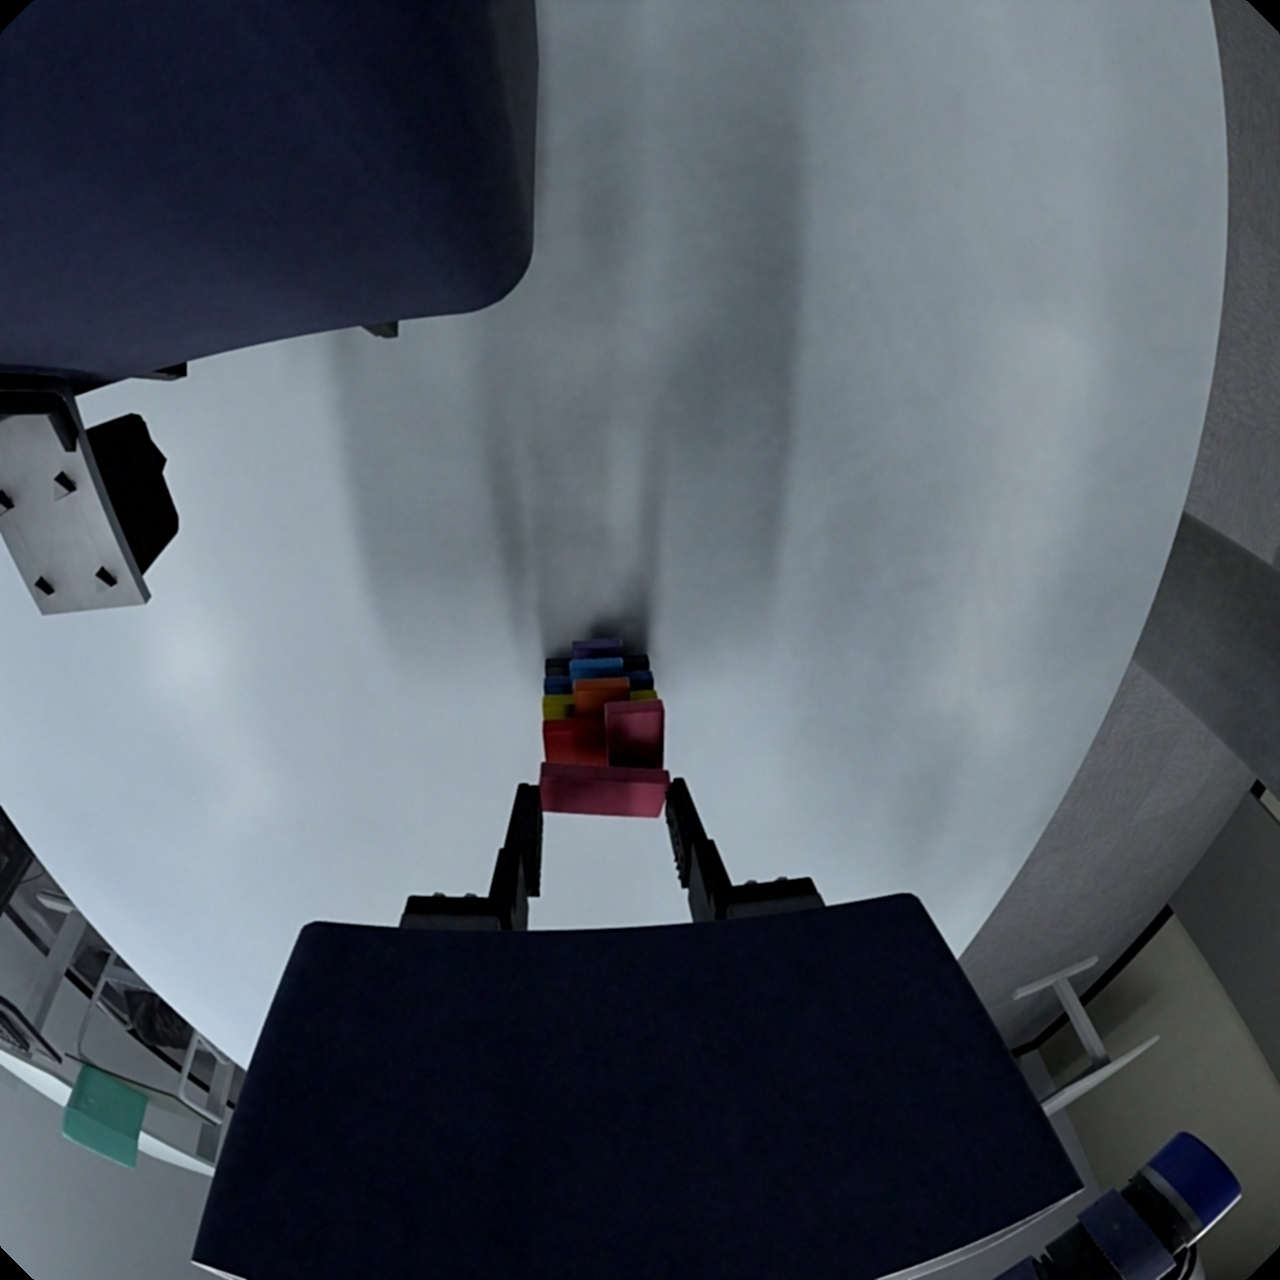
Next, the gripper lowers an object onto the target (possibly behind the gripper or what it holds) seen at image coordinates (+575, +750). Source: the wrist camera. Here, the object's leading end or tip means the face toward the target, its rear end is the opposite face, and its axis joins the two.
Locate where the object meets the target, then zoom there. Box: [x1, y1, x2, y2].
[510, 670, 700, 860]
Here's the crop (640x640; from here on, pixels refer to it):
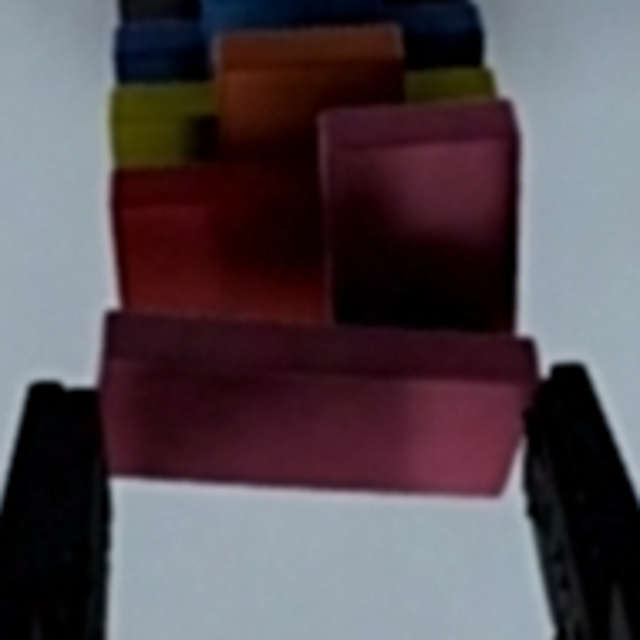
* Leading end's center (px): (309, 382)
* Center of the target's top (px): (221, 270)
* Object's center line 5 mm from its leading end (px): (311, 421)
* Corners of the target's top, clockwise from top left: (105, 202), (329, 192), (331, 334), (120, 344)
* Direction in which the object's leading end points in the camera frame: [-0.09, -0.60, 0.79]
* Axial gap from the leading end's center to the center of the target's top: 15 mm
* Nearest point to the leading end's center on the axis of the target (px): (226, 369)
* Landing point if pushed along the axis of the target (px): (300, 284)
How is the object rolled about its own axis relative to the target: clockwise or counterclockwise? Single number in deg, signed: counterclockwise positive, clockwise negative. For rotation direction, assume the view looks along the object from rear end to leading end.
-9
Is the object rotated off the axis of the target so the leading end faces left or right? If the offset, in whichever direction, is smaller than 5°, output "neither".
neither
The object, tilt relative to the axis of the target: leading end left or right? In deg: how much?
Right, 1°
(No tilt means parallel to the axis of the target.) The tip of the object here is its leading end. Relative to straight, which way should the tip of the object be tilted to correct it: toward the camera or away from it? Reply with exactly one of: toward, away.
away
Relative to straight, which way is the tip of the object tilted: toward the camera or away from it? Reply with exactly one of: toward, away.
toward
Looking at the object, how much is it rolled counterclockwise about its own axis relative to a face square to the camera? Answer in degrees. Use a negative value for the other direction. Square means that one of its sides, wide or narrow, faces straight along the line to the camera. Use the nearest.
-11
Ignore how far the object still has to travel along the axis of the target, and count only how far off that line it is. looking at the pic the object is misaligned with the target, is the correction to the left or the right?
to the left
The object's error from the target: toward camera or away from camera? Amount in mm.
Away from camera, 3 mm.
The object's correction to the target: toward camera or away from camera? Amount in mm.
Toward camera, 3 mm.
